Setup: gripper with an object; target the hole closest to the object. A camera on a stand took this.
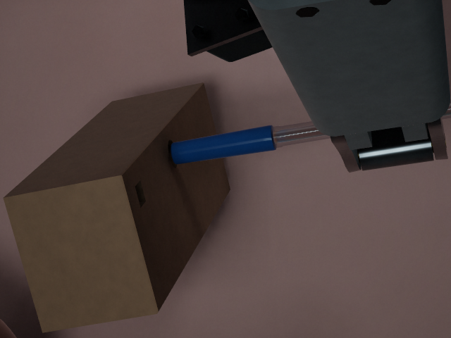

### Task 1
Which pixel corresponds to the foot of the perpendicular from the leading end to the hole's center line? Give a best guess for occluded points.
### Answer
(177, 152)

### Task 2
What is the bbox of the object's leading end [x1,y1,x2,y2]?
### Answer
[169, 142, 176, 164]

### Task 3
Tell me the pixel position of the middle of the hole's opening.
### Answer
(172, 153)

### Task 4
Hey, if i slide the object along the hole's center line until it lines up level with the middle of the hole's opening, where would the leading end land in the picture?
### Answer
(168, 154)

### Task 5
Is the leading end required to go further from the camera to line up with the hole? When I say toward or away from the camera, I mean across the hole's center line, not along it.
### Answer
Yes

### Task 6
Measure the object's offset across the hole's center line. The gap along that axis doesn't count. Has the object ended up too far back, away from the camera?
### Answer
No

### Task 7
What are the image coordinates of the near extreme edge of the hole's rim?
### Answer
(168, 154)

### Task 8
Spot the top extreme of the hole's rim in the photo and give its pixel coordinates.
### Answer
(169, 139)

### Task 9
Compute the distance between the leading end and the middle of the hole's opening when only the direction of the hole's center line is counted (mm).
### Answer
2.1 mm

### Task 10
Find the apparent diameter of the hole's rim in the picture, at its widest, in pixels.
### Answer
29 px

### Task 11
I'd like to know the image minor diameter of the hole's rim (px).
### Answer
8 px

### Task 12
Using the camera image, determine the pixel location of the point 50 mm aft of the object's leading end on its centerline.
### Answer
(296, 133)

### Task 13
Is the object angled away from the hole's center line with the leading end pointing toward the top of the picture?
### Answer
Yes

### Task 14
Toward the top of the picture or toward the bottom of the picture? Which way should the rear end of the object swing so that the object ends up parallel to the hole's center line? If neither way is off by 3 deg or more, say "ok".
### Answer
ok

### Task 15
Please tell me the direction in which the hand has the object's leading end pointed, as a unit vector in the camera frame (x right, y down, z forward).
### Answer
[-0.96, 0.15, 0.22]

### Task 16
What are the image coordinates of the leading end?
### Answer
(173, 153)
